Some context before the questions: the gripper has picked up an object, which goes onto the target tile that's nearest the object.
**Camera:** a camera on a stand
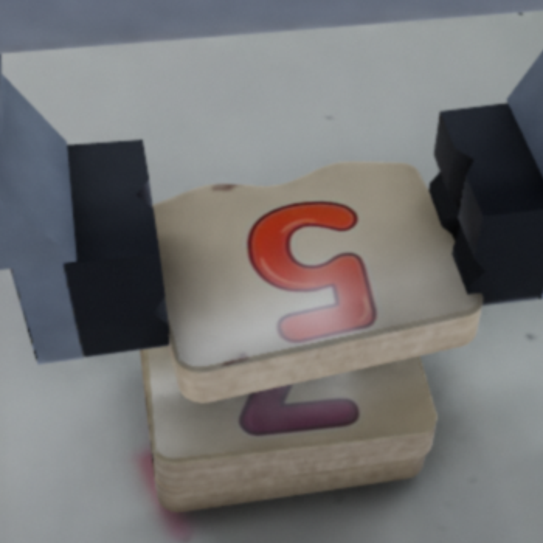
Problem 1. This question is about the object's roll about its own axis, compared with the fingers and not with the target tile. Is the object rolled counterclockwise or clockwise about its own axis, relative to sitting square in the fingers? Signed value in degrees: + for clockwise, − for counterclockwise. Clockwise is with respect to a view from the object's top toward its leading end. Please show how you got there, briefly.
Across its leading end, its midline runs from (158,314) to (441,258)
Square in the fingers, that would run from (156,304) to (445,268)
So it's rolled about 6° counterclockwise
=> -6
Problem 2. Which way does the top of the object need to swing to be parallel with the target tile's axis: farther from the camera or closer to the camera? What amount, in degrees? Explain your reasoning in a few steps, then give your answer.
Leading end at (304,285)
10 mm back along its center line: (306,226)
If it were straight, that would be at (306,225)
The difference has a component of 0.8 px closer to the camera
At about 6.14 px/mm, that's 0.8 / 6.14 = 0.1 mm
Its top leans asin(0.1 / 10) = 1° that way, so its leading end points farther from the camera
=> 1 degree farther
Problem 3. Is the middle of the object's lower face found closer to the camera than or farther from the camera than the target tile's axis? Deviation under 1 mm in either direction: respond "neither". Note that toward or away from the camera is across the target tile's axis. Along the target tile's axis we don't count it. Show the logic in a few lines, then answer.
Leading end at (304,285), target tile at (284,358)
Gap along the axis ≈ 13.4 mm
Pushed straight on, it lands at (302,356)
Its miss has a component of 3.1 px farther from the camera
Scale that way ≈ 5.96 px/mm
Offset = 3.1 / 5.96 = 0.5 mm
=> neither
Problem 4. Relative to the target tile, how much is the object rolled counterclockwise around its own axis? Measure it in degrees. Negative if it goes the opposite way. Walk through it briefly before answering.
Across its leading end, its midline runs from (158,314) to (441,258)
Matched to the target tile, that would run from (155,300) to (447,271)
So it's rolled about 7° counterclockwise
=> +7
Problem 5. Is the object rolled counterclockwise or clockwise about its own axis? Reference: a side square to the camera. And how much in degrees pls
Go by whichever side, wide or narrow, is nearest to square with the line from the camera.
17 degrees counterclockwise
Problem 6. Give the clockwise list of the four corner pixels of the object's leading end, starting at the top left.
(135,231), (404,183), (483,342), (184,408)
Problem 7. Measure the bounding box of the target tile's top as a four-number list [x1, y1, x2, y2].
[139, 273, 435, 463]
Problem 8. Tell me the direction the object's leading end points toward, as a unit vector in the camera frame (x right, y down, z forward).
[-0.06, 0.63, 0.78]
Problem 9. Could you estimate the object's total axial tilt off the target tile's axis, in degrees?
1
